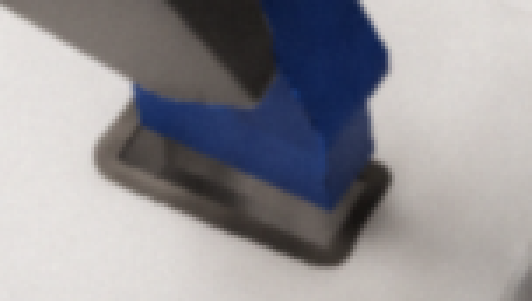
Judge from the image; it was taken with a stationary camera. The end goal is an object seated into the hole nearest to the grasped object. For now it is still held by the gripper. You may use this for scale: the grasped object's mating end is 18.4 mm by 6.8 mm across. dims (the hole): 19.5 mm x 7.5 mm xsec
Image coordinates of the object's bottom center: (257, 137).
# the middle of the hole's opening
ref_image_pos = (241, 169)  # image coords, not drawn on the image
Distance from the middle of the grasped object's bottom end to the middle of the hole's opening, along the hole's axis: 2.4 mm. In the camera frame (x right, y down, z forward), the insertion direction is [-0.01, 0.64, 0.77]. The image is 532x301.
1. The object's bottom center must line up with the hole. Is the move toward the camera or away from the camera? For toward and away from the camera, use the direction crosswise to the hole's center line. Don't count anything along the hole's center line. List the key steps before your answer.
Bottom at (257, 137), hole at (241, 169)
Gap along the axis ≈ 2.4 mm
Pushed straight in, it lands at (258, 154)
Its miss has a component of 14.2 px away from the camera
Scale that way ≈ 10.32 px/mm
Offset = 14.2 / 10.32 = 1.4 mm
Answer: Toward
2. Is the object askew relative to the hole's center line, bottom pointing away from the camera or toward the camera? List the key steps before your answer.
Bottom at (257, 137)
10 mm back along its center line: (243, 61)
If it were straight, that would be at (252, 66)
The difference has a component of 5.6 px away from the camera
At about 10.44 px/mm, that's 5.6 / 10.44 = 0.5 mm
Its tail end leans asin(0.5 / 10) = 3° that way, so its bottom points toward the camera
Answer: Toward
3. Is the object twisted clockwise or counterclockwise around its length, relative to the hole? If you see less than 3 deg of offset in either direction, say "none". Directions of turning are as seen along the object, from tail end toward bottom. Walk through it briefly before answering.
Across its bottom, its midline runs from (162, 94) to (354, 181)
Matched to the hole, that would run from (158, 101) to (358, 174)
So it's rolled about 5° clockwise
Answer: Clockwise
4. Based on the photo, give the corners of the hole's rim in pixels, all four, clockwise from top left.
(159, 91), (370, 178), (327, 250), (114, 160)
